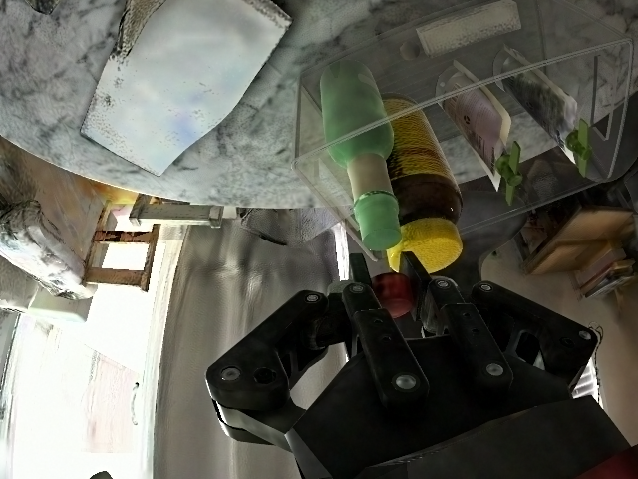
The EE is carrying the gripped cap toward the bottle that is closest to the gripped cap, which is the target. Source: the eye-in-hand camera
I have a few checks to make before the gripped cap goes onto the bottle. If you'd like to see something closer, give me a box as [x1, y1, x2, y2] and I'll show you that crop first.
[320, 200, 450, 330]
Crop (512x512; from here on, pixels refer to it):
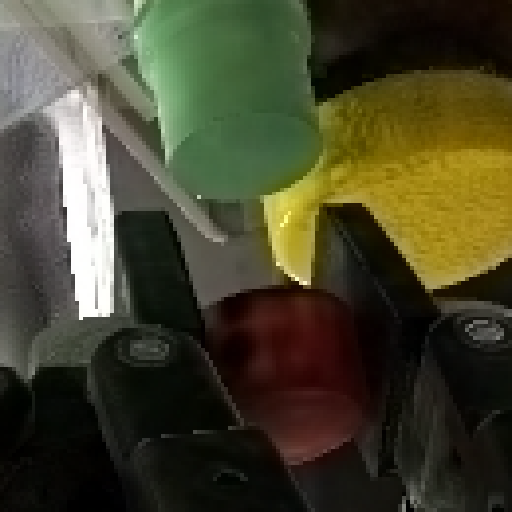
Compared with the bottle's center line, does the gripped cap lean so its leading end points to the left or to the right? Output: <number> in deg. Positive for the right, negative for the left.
-1
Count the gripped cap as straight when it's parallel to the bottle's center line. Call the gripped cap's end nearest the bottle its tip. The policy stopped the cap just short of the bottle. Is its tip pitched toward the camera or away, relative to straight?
Its tip is pitched away from the camera.
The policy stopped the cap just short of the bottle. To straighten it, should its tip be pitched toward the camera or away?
Its tip should be pitched toward the camera.
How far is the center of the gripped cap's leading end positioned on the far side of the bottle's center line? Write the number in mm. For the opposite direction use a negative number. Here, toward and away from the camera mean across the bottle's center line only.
0.3
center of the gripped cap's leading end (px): (260, 337)
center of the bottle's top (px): (246, 159)
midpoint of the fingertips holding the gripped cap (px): (234, 267)
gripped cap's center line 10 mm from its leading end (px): (273, 406)
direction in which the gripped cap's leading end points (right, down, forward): [-0.04, -0.76, 0.64]
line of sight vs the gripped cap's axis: 60°
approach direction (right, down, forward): [-0.05, -0.82, 0.57]
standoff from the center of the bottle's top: 26.6 mm
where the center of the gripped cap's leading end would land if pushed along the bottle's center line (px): (230, 163)
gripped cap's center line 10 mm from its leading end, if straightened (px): (272, 409)
